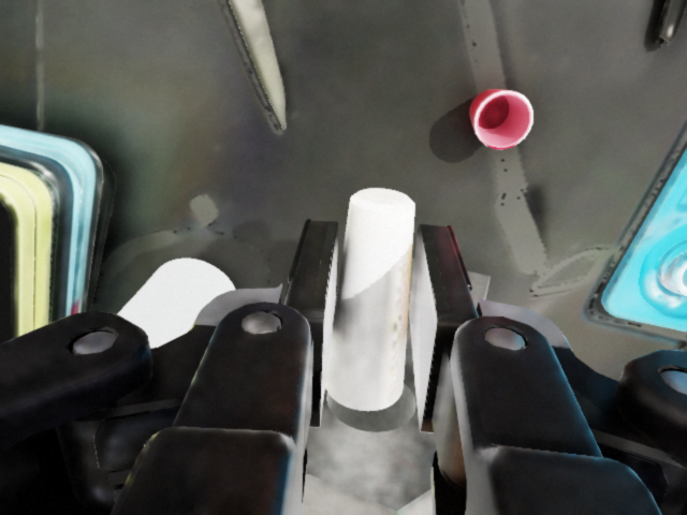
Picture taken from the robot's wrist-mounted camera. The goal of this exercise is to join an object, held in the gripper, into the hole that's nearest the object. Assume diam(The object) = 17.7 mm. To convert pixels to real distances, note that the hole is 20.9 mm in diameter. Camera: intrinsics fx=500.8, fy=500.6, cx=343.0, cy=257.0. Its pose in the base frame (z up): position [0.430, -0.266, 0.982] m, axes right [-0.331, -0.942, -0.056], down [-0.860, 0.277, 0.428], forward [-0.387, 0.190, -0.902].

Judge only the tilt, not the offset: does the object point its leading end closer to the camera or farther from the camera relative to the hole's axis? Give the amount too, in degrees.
0°
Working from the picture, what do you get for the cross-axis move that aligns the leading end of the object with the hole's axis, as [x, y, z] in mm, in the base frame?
[-0.9, -2.1, -2.2]
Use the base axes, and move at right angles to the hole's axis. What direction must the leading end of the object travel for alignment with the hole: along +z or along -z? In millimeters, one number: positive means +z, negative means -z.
-2.2
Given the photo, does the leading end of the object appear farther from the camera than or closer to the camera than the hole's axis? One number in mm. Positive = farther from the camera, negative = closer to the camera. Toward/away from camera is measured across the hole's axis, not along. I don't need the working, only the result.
-2.3
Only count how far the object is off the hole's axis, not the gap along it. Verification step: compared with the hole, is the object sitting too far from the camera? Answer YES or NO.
NO
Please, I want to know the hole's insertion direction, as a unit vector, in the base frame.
[-0.92, 0.39, 0.00]
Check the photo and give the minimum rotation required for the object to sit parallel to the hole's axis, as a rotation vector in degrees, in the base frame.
[0, 0, 0]
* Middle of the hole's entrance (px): (371, 398)
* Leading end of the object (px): (363, 384)
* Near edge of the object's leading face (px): (360, 412)
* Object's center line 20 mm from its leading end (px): (371, 308)
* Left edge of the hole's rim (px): (327, 393)
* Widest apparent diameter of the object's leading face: 79 px
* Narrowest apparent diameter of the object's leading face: 51 px
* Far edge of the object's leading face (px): (366, 361)
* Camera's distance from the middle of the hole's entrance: 12.2 cm
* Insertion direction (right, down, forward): [-0.06, 0.90, 0.43]
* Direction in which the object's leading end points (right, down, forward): [-0.07, 0.90, 0.42]
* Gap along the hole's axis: 5.8 mm
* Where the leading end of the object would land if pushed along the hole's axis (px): (361, 404)
